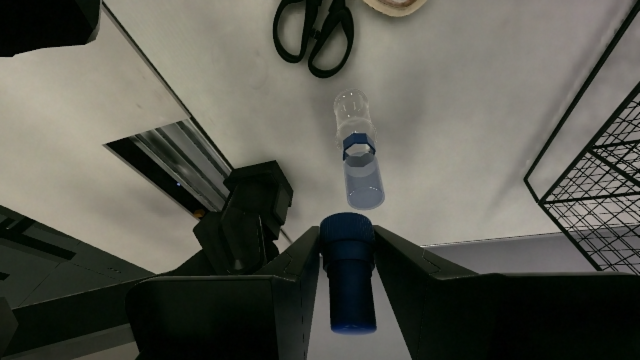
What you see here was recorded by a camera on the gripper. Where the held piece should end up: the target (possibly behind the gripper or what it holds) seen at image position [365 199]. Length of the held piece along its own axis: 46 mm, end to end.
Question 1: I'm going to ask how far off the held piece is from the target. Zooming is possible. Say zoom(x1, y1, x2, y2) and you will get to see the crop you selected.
zoom(260, 140, 460, 340)
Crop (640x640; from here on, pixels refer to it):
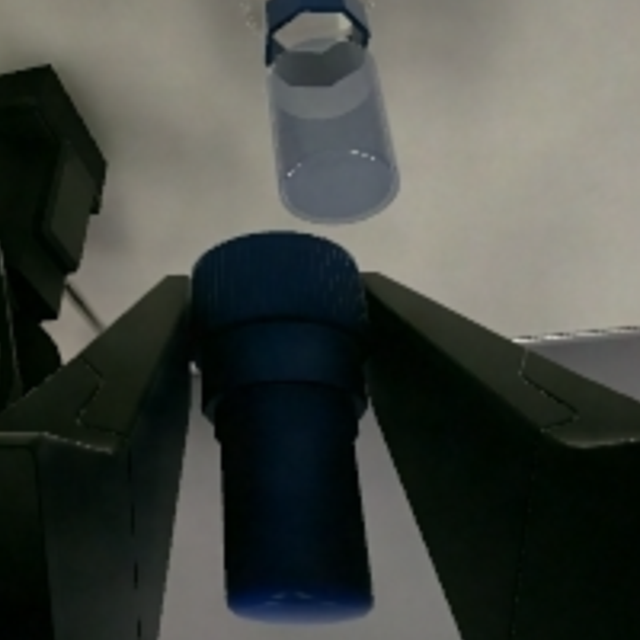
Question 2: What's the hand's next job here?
Shift the held piece 12.3 mm to the right and 6.9 mm toward the viewer. Then push it straight on.
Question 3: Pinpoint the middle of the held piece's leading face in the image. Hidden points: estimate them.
(273, 278)
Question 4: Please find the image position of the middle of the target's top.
(338, 191)
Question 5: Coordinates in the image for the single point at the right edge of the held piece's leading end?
(358, 271)
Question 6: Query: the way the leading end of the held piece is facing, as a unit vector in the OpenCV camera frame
[0.02, -0.72, 0.70]
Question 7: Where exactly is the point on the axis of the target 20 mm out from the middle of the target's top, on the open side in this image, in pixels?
(355, 296)
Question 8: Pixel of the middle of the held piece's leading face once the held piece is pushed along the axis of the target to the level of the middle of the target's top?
(270, 221)
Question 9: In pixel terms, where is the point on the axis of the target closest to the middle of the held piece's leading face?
(348, 248)
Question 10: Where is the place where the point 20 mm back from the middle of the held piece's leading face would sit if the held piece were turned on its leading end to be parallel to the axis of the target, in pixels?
(280, 398)
